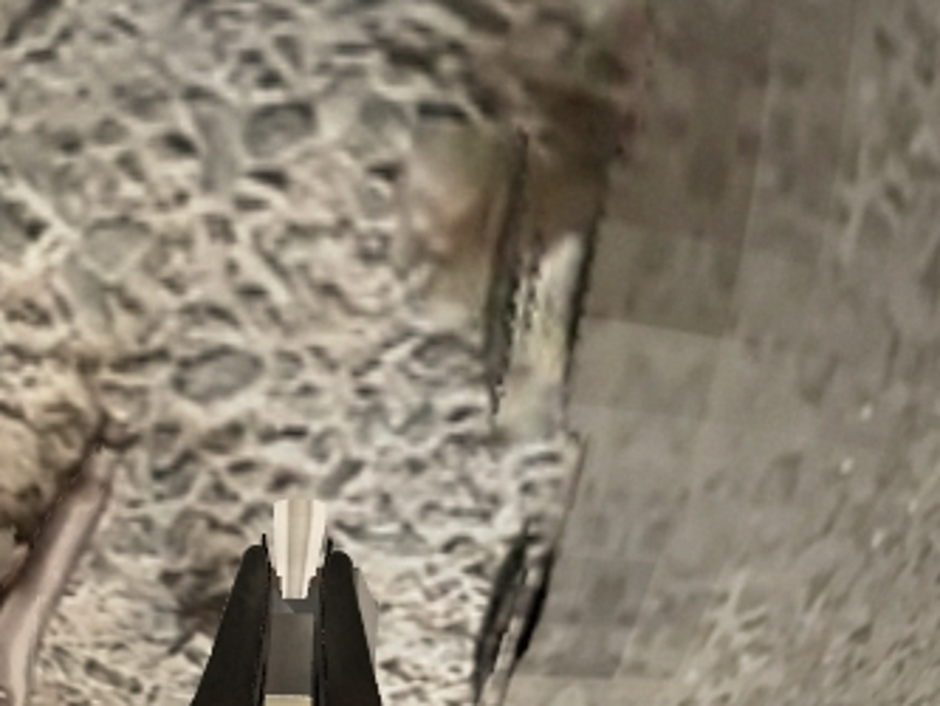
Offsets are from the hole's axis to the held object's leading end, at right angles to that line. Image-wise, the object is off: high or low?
High

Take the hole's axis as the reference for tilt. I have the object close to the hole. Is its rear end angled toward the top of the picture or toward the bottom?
Bottom

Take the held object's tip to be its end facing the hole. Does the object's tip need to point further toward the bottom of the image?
Yes

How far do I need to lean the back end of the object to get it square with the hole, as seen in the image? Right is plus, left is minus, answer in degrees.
-13°
